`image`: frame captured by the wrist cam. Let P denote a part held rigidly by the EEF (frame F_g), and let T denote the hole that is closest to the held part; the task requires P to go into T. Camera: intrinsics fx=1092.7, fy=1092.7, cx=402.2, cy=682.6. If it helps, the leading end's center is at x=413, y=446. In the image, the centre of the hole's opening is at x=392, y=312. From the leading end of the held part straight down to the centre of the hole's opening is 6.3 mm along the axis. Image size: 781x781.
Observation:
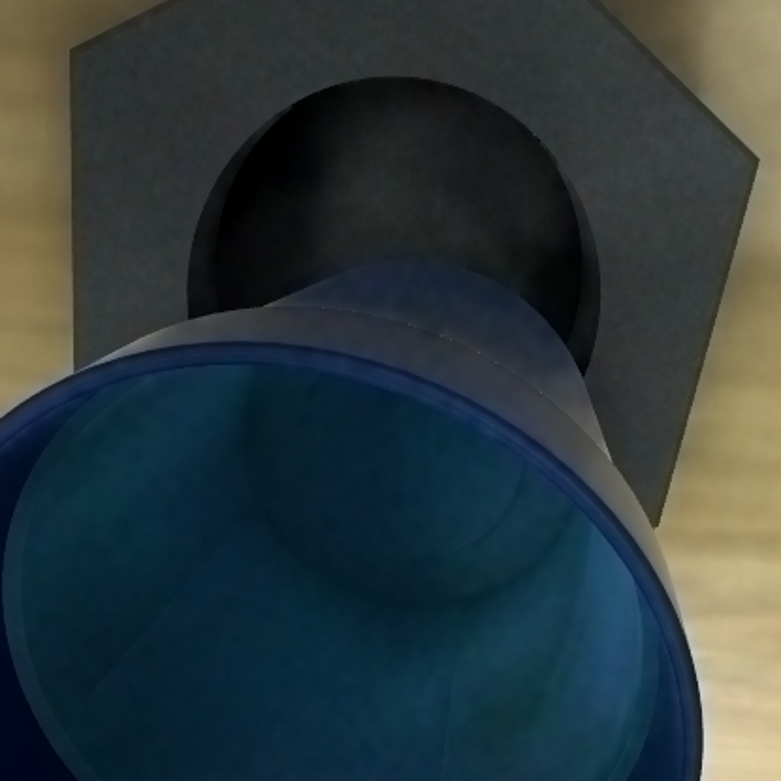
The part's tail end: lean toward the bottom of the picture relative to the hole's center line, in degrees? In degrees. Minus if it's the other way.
2
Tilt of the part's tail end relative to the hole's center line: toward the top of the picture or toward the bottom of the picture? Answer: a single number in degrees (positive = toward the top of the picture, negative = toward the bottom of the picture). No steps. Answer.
-2
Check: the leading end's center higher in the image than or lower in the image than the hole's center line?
Lower
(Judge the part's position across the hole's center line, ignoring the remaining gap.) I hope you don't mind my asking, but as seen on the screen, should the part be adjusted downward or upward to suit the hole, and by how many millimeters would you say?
Upward, 18.7 mm
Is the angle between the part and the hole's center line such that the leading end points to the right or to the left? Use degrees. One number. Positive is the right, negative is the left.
8
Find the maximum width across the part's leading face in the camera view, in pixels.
358 px
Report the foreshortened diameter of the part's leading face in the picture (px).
339 px
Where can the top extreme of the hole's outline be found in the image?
x=391, y=75
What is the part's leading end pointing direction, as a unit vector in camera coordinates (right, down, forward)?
[0.16, -0.53, 0.83]
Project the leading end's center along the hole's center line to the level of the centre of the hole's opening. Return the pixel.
x=414, y=433
